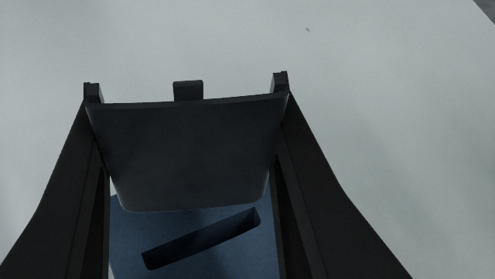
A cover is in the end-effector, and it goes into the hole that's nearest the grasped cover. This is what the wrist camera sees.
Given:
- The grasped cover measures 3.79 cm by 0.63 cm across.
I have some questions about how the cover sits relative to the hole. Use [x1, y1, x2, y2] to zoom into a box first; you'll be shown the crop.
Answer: [50, 0, 320, 270]
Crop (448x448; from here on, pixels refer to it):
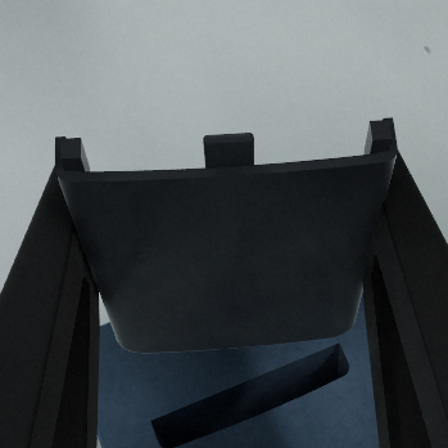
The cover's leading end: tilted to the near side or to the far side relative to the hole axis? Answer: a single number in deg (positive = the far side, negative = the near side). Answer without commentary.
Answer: -1
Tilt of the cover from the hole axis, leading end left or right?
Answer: left
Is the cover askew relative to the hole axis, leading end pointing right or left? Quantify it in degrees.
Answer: left, 3°
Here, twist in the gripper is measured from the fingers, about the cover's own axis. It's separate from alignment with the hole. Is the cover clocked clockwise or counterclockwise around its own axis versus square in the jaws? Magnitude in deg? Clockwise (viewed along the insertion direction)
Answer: counterclockwise, 1°
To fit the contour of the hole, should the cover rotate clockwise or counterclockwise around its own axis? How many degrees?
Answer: counterclockwise, 17°
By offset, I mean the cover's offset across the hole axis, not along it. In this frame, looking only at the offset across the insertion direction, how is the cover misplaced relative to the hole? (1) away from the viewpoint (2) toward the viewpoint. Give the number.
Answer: 1
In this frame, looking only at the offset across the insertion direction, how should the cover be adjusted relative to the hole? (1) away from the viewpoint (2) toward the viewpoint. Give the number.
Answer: 2
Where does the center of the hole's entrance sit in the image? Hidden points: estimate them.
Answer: x=253, y=397
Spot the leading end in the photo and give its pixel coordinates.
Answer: x=237, y=332
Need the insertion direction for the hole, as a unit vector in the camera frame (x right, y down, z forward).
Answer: [-0.01, 0.42, 0.91]
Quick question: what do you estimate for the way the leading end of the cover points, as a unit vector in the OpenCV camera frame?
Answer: [-0.06, 0.44, 0.90]
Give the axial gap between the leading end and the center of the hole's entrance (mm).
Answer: 29.2 mm
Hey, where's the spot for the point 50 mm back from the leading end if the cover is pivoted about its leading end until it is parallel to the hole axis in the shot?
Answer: x=206, y=191
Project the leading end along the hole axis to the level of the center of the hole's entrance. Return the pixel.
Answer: x=248, y=383
